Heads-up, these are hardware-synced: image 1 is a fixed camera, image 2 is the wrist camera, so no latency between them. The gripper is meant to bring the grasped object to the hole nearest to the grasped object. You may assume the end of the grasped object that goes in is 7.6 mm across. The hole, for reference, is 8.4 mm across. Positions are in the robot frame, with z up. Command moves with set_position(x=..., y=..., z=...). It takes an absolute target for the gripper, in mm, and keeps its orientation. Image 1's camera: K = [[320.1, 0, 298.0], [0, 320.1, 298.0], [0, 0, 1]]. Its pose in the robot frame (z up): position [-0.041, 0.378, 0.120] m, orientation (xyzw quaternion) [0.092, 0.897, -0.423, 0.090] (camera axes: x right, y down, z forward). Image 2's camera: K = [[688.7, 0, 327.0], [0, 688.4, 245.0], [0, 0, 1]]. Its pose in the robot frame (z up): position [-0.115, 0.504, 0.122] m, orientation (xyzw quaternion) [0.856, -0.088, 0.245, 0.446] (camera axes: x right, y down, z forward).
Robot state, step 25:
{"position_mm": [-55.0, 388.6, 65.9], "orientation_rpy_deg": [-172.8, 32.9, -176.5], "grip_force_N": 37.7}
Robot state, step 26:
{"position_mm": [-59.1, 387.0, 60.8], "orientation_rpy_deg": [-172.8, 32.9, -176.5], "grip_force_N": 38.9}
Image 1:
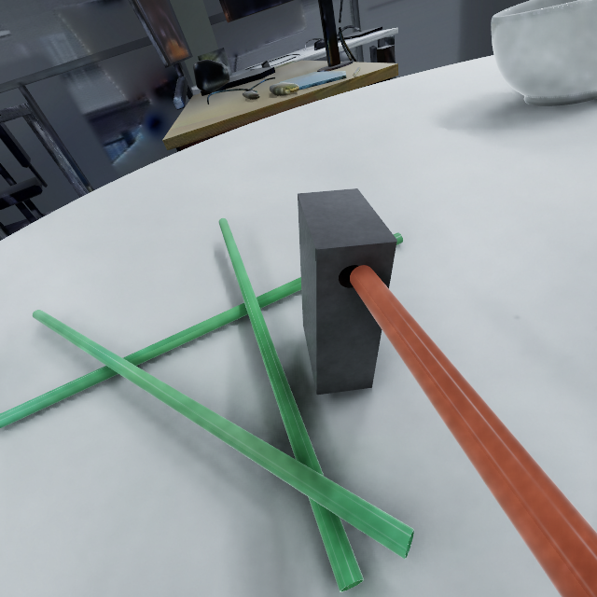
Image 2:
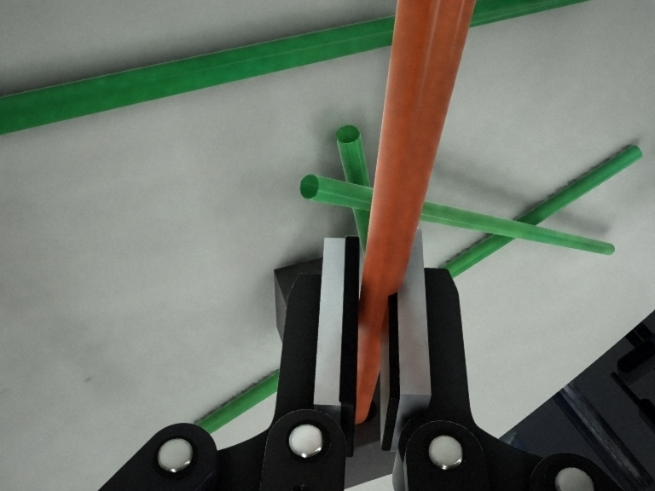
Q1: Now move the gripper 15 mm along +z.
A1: set_position(x=-59.1, y=387.0, z=75.8)
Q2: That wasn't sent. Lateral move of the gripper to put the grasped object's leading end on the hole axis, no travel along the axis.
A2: set_position(x=-56.4, y=387.1, z=61.1)
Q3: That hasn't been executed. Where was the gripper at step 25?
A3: [-55.0, 388.6, 65.9]
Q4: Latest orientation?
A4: [-172.8, 32.9, -176.5]
